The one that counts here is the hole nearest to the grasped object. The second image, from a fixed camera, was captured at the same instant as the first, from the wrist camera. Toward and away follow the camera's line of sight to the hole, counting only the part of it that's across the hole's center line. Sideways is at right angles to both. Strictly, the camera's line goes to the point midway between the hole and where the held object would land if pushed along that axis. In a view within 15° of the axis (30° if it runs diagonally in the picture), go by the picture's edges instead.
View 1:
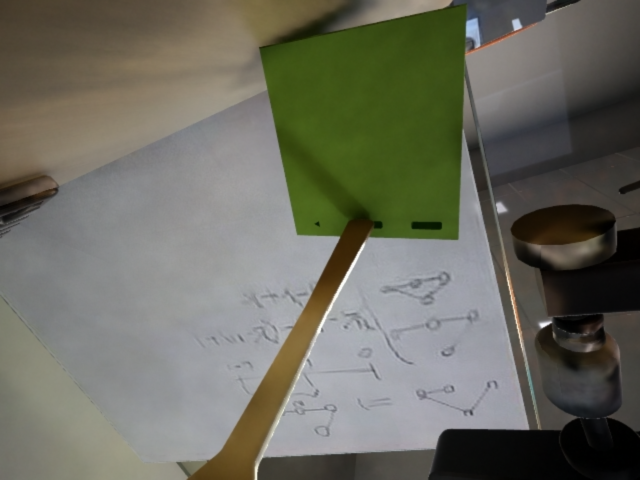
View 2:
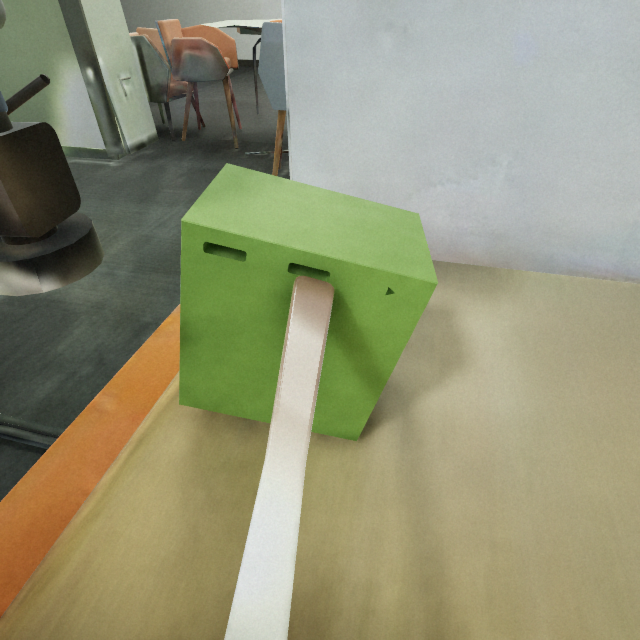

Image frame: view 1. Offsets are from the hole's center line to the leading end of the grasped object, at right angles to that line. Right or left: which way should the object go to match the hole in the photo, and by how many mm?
Right, 3.1 mm
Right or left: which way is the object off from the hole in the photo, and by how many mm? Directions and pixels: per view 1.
Left, 3.1 mm
